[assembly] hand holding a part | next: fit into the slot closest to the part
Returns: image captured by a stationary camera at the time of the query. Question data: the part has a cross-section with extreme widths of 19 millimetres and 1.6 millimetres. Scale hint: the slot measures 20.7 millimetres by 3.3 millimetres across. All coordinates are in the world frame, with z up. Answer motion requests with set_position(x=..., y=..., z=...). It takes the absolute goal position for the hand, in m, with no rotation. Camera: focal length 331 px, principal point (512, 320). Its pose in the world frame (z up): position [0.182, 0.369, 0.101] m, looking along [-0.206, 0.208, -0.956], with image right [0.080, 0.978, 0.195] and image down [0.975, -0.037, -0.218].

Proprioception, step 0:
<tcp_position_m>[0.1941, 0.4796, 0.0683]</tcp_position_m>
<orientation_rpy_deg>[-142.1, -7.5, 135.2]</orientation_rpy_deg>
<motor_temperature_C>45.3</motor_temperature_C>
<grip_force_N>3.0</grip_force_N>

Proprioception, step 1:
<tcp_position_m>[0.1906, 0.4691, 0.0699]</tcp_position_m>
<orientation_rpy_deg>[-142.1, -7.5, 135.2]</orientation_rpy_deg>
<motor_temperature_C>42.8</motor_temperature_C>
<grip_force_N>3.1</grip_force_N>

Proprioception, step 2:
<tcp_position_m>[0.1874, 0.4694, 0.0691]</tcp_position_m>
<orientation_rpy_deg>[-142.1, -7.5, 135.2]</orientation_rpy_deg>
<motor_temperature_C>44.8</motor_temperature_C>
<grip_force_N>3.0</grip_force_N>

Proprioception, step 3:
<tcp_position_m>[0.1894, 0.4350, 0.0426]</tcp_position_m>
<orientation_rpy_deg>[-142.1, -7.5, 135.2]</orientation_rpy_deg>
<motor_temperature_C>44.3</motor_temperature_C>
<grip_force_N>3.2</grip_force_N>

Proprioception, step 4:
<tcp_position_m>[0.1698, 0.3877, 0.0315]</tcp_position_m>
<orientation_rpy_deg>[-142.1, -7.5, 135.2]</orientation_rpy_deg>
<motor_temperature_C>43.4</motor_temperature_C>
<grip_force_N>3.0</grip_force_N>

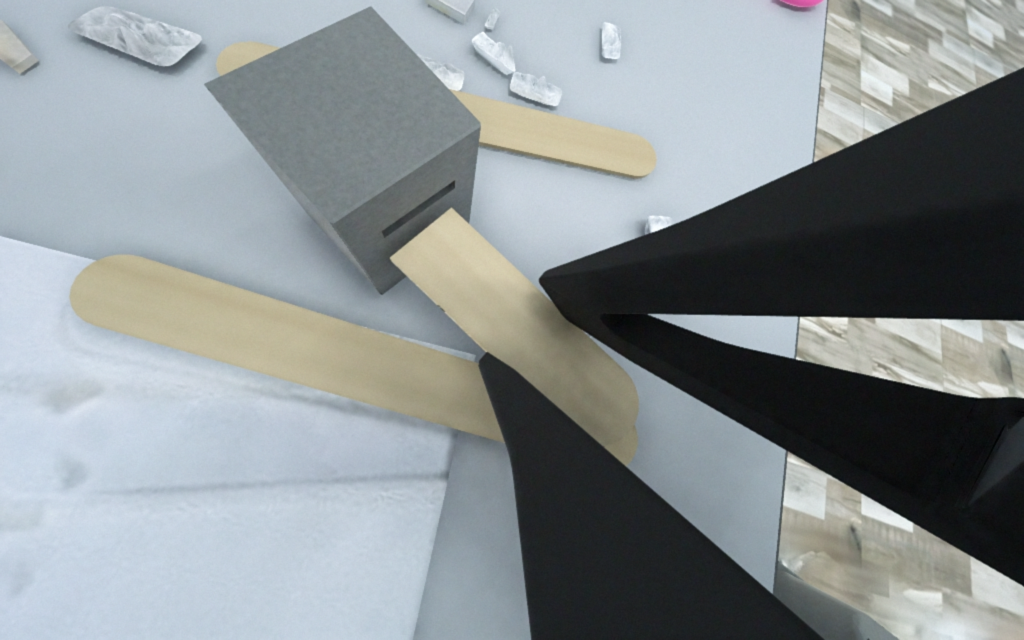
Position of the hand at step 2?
[0.1874, 0.4694, 0.0691]
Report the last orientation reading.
[-142.1, -7.5, 135.2]
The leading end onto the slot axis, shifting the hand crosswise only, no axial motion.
set_position(x=0.1680, y=0.3899, z=0.0346)
